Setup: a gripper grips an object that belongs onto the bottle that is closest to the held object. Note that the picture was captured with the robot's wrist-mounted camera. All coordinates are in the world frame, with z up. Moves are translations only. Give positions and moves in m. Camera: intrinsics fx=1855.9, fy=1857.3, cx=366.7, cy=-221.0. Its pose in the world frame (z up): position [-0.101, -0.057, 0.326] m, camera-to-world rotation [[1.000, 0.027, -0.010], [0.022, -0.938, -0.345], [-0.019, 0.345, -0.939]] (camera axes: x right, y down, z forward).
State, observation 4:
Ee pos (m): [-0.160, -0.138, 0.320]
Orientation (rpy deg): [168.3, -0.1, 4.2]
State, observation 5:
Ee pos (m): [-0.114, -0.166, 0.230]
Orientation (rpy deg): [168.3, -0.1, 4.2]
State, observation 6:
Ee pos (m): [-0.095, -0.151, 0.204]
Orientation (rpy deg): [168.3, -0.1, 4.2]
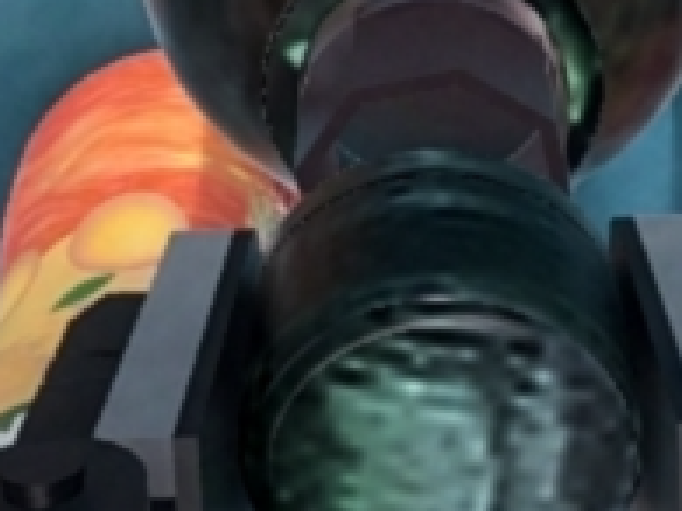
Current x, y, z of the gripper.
[-0.095, -0.151, 0.204]

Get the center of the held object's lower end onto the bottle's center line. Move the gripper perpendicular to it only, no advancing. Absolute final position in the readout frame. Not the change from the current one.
[-0.095, -0.148, 0.204]

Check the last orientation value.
[168.3, -0.1, 4.2]

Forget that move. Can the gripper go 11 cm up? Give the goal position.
[-0.095, -0.151, 0.314]
